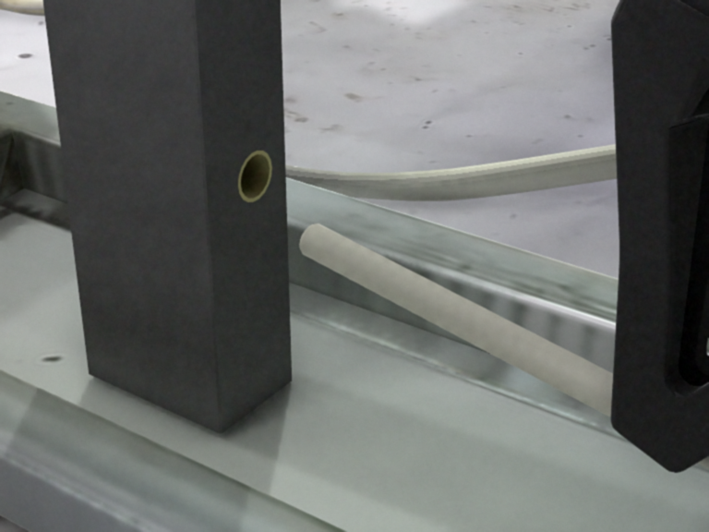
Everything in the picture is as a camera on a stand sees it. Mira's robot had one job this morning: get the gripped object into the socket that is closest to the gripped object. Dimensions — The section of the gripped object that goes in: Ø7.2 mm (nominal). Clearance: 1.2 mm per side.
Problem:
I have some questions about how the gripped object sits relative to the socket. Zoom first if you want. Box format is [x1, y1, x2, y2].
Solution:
[150, 110, 410, 370]
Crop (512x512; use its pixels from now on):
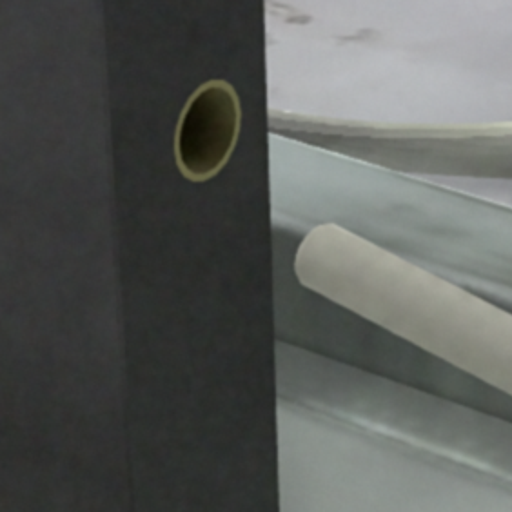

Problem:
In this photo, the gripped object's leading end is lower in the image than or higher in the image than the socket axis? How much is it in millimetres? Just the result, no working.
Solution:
Lower, 8.8 mm

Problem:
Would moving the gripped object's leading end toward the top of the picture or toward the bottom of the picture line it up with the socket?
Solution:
Up

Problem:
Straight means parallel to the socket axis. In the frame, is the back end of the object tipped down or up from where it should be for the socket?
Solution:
down

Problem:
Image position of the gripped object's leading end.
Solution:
(314, 252)

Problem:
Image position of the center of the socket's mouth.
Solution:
(208, 130)

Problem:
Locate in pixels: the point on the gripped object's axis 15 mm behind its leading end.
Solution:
(425, 310)

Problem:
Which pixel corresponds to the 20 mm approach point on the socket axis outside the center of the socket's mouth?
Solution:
(357, 177)

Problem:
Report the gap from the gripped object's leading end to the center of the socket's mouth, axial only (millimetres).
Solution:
17.6 mm

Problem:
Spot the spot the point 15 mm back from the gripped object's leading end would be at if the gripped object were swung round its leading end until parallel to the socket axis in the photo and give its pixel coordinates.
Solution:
(432, 292)

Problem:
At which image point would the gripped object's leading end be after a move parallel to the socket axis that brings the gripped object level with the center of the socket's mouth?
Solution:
(185, 208)
